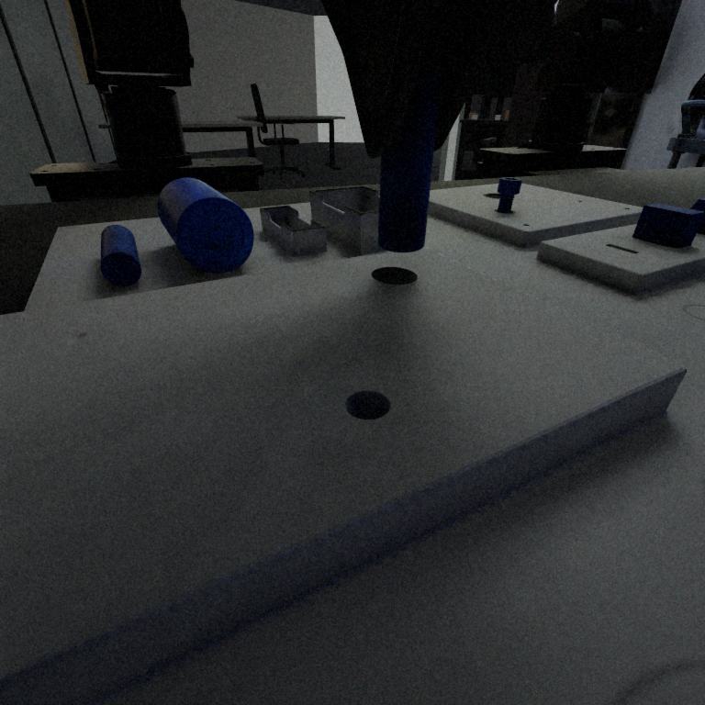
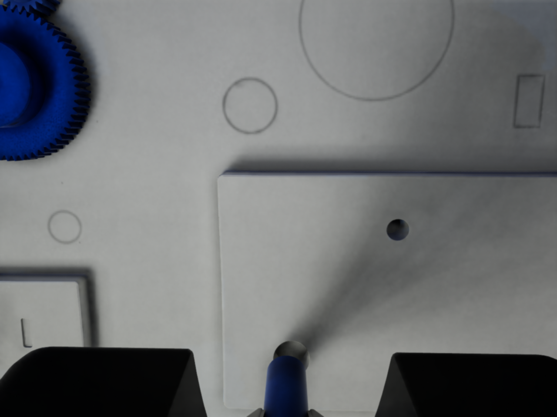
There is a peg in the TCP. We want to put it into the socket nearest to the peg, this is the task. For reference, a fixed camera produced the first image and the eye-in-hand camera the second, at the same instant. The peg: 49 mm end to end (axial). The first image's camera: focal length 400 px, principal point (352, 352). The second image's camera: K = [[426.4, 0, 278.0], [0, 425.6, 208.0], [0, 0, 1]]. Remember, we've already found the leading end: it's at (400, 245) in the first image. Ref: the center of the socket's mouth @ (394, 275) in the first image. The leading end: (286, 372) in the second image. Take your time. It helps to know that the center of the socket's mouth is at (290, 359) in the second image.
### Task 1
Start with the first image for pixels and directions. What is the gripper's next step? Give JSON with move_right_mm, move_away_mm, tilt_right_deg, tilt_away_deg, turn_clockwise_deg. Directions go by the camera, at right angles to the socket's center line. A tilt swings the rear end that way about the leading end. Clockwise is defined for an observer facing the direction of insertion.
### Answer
{"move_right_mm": -1.4, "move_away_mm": -1.2, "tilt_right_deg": 0, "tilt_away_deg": 0, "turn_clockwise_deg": 0}
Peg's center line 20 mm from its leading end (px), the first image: (405, 183)
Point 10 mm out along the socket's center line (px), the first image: (396, 247)
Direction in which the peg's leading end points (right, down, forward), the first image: [0.00, 0.84, 0.54]
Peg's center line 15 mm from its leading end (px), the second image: (286, 393)
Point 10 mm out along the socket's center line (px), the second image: (290, 371)
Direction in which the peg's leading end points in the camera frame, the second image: [0.02, -0.16, 0.99]
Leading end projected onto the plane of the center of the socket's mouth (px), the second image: (286, 359)
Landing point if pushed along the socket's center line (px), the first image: (398, 274)
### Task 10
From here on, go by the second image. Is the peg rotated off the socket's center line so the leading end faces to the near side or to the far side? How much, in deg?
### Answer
0 degrees
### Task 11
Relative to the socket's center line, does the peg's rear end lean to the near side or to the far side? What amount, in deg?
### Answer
0 degrees
